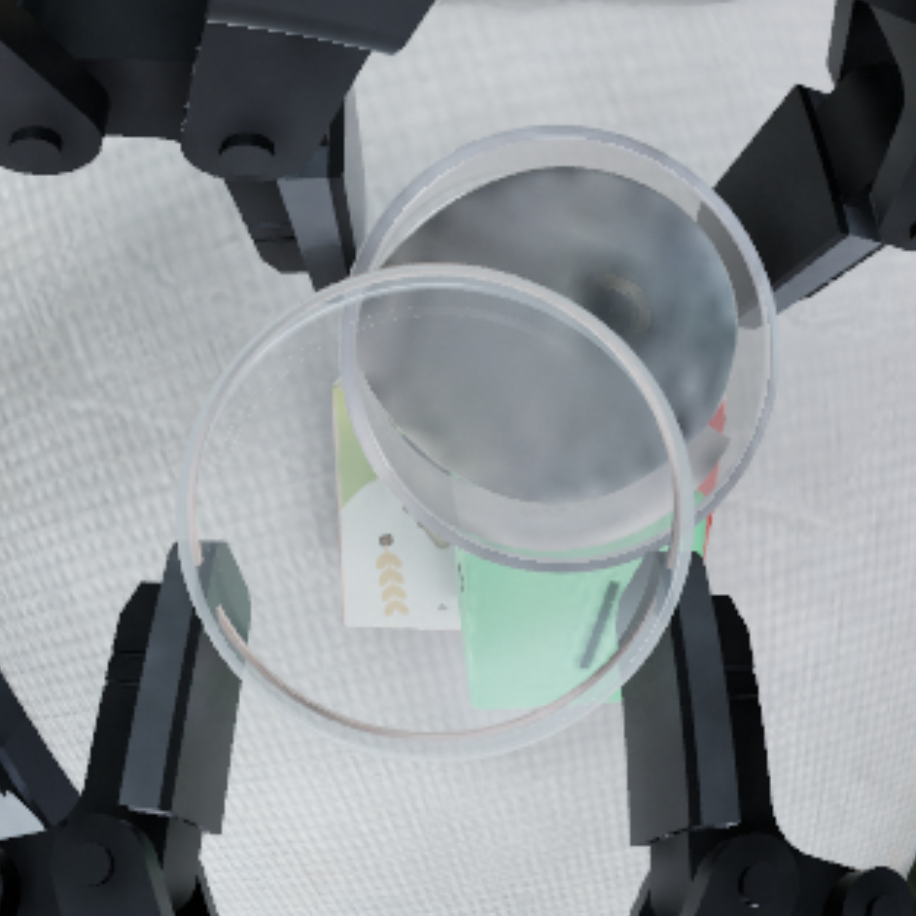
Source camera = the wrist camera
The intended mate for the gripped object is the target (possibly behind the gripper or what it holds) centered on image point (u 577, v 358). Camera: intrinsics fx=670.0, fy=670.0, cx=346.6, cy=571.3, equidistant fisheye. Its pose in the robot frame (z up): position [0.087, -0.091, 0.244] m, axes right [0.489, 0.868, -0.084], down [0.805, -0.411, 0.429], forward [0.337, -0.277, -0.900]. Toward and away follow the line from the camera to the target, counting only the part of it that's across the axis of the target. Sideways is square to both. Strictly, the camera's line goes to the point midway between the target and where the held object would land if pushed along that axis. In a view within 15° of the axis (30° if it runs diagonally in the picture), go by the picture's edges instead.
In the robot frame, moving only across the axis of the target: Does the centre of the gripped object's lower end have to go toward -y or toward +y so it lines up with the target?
+y
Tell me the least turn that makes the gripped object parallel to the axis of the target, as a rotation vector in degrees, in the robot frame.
[1, 3, 0]
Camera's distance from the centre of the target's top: 8.5 cm
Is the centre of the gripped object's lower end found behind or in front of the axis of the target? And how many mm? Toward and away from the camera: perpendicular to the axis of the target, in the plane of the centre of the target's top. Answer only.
8.4 mm behind
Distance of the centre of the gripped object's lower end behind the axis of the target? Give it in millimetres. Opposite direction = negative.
8.4
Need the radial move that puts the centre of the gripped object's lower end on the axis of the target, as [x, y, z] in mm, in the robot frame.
[-10.1, 24.9, 0.0]
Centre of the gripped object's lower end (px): (436, 527)
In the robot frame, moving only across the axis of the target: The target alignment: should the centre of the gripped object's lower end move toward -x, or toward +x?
-x
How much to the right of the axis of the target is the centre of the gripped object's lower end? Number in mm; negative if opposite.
-25.6
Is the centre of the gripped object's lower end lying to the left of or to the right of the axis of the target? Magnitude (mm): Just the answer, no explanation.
25.6 mm left
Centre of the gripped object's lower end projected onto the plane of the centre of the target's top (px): (435, 512)
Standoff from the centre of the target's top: 5.0 mm
